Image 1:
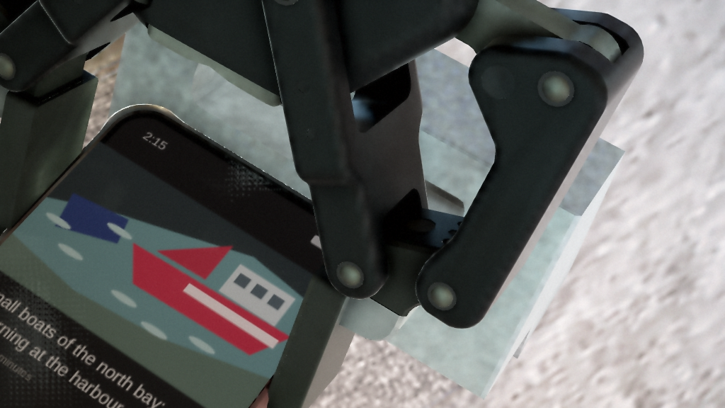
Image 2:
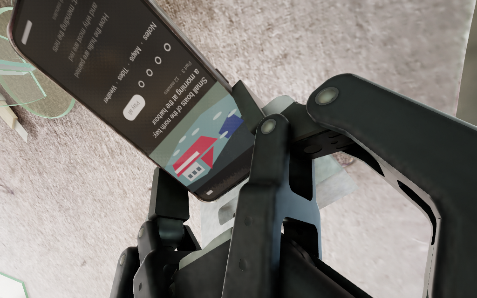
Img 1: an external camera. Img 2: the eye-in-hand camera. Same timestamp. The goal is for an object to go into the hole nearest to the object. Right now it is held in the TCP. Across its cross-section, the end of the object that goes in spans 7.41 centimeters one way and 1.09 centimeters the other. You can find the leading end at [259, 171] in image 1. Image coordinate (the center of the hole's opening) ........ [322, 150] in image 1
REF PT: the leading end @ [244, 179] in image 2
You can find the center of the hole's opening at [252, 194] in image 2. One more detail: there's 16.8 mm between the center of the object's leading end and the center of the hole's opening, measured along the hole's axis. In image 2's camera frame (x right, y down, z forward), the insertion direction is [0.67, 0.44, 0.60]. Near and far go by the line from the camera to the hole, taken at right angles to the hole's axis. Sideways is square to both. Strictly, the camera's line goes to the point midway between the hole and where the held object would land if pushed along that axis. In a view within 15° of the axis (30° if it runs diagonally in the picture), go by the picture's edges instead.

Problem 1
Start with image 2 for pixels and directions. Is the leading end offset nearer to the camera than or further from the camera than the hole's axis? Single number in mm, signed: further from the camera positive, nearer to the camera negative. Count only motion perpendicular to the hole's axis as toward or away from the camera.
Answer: -3.1
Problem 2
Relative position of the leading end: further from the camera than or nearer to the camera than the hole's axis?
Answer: nearer
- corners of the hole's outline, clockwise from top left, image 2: [217, 209], [289, 157], [299, 173], [219, 226]
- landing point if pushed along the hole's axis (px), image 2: [258, 186]
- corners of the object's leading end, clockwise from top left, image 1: [156, 96], [369, 226], [365, 246], [158, 119]
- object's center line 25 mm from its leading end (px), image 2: [219, 155]
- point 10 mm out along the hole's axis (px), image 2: [243, 190]
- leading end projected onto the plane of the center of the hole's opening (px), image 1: [294, 143]
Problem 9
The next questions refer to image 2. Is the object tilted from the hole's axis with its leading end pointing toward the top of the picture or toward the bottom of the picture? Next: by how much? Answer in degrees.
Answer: 16° down
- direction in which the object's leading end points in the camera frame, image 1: [0.54, -0.70, 0.47]
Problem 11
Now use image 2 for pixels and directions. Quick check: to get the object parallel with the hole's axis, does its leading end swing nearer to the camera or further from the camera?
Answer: further
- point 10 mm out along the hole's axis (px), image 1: [303, 167]
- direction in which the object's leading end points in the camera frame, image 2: [0.69, 0.68, 0.26]
